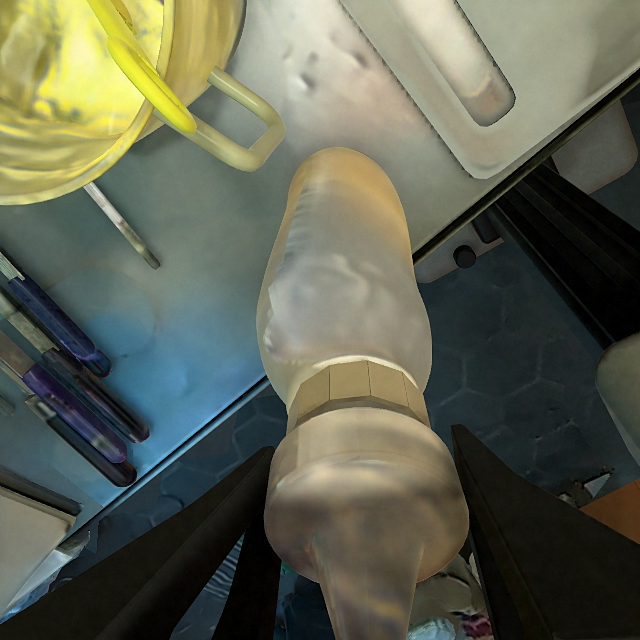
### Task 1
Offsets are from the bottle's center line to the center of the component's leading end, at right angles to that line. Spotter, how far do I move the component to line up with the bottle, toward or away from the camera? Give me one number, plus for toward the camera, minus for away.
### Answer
-4 mm
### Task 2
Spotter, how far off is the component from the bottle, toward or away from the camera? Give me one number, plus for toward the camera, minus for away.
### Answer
+4 mm
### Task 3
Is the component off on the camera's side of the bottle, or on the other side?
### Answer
the camera's side
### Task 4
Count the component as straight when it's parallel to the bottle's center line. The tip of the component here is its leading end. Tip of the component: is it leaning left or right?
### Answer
Right.
